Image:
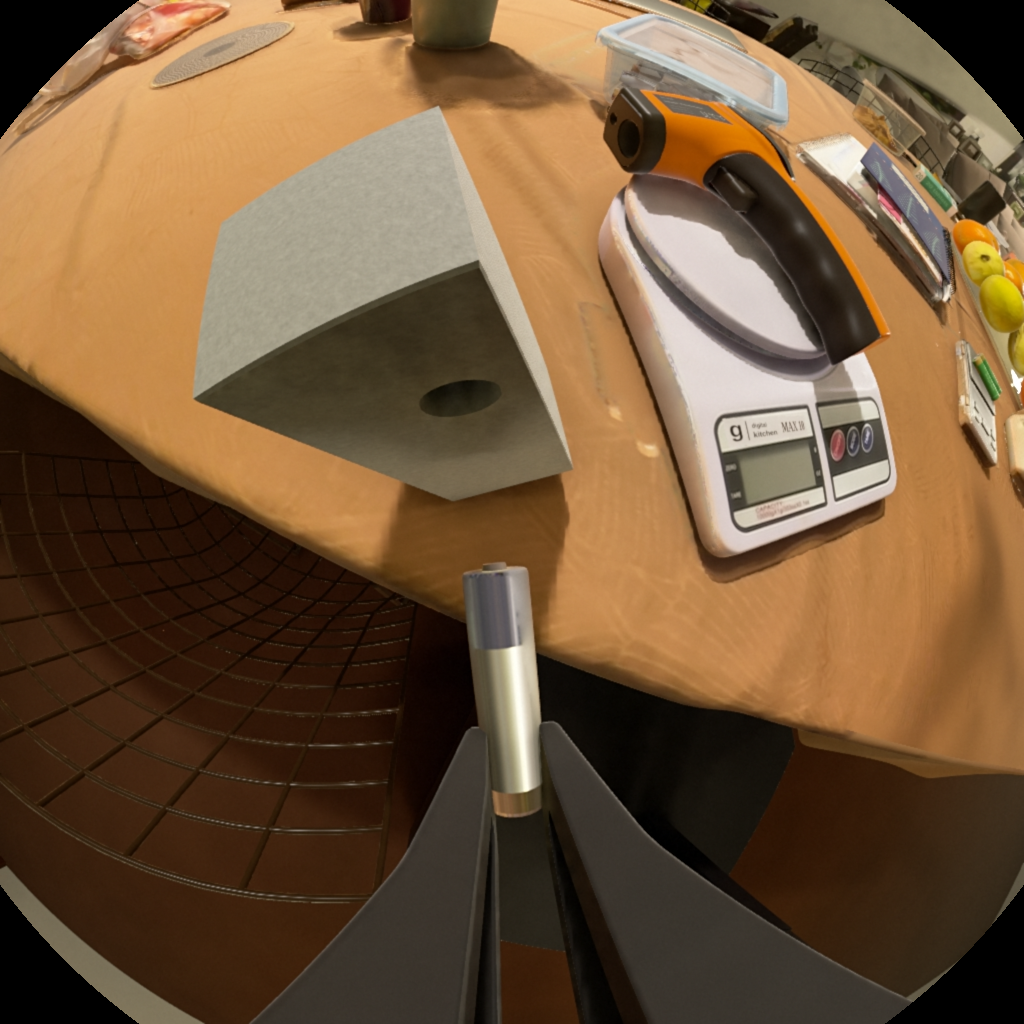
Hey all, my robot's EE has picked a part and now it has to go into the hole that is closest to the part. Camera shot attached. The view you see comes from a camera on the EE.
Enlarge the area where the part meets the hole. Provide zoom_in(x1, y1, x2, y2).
zoom_in(270, 340, 780, 850)
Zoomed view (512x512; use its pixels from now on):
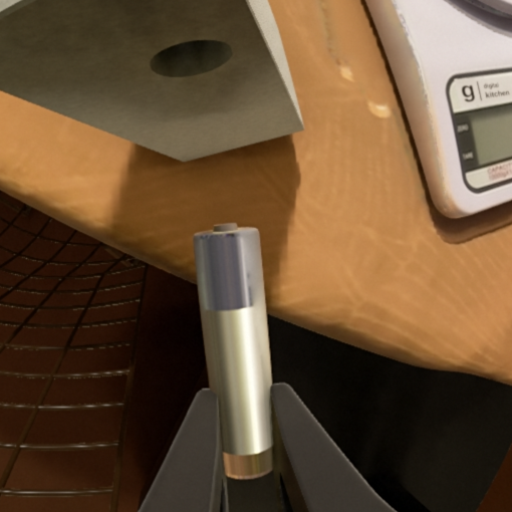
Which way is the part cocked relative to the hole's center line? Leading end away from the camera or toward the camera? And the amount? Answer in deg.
Toward, 6°
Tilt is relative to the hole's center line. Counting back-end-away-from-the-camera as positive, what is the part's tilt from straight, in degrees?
6 degrees
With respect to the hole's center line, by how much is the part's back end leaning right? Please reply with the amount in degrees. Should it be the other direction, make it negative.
-7
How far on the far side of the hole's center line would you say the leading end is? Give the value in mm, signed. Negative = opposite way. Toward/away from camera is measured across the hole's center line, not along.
0.4
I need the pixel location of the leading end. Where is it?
(224, 224)
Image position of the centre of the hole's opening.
(191, 59)
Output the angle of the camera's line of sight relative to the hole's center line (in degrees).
65°
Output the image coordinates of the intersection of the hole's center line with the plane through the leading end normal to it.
(224, 224)
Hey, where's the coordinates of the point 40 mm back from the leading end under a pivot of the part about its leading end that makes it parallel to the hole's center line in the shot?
(276, 456)
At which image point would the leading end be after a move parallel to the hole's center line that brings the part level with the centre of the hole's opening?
(191, 60)
